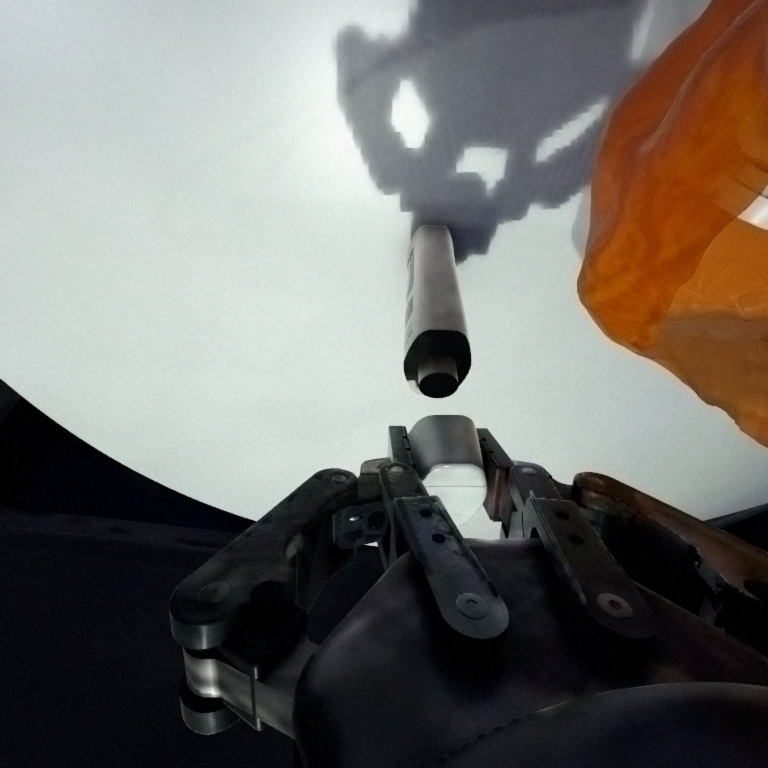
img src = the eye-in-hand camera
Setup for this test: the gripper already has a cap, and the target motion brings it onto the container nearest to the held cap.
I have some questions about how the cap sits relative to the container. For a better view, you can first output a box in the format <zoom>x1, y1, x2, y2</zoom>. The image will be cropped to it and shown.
<zoom>340, 330, 530, 520</zoom>
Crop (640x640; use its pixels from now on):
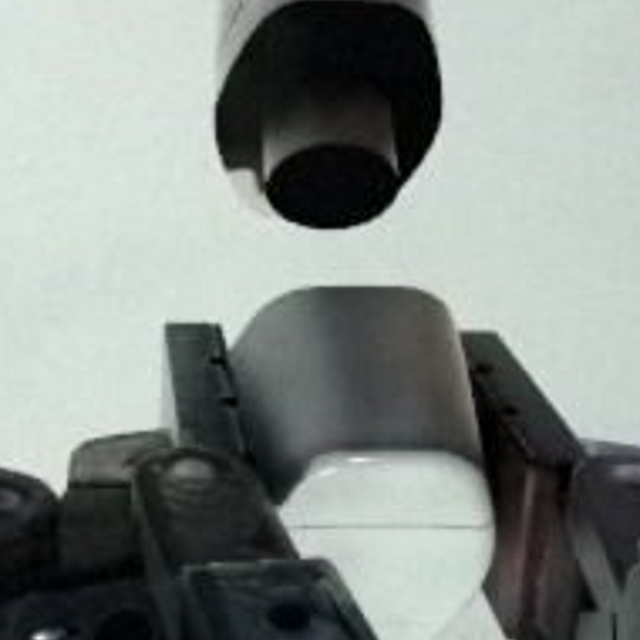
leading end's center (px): (334, 407)
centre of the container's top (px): (332, 189)
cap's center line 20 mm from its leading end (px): (357, 552)
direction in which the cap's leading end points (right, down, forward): [-0.03, -0.69, 0.72]
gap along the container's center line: 30.6 mm
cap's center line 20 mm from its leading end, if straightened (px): (345, 560)
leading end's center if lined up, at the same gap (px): (346, 382)
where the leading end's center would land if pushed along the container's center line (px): (322, 216)

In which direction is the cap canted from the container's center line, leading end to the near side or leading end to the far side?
far side

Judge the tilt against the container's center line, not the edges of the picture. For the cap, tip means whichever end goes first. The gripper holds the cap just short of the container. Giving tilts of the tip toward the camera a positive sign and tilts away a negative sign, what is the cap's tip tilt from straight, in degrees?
-5°

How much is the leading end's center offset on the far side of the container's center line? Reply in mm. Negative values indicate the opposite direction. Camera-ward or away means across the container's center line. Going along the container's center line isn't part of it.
5.7

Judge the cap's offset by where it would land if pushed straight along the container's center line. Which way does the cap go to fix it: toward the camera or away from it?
Toward the camera, 5.7 mm.
